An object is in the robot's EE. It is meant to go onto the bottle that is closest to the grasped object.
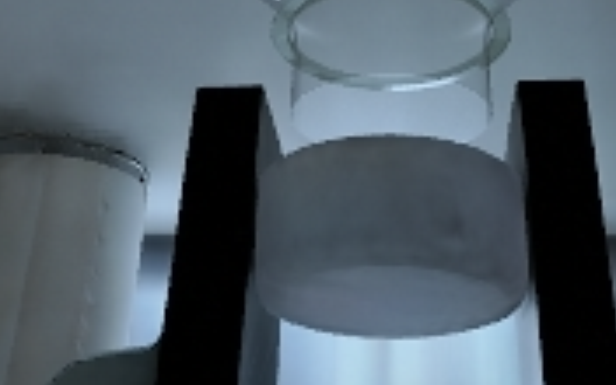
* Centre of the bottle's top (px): [390, 119]
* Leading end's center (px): [389, 193]
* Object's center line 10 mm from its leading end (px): [389, 288]
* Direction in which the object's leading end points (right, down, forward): [0.02, -0.83, 0.55]
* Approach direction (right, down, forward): [0.01, -0.87, 0.49]
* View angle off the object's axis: 67°
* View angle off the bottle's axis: 66°
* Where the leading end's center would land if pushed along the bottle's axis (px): [389, 111]
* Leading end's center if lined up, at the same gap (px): [390, 200]
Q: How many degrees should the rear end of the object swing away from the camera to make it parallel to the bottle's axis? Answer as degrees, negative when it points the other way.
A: 4
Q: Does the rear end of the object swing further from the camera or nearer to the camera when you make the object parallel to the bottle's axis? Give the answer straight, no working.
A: Further
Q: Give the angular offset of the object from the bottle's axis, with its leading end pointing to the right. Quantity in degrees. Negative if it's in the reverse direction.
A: 0
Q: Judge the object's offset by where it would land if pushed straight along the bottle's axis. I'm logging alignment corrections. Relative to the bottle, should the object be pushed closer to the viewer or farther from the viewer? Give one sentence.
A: It should be pushed farther from the viewer.
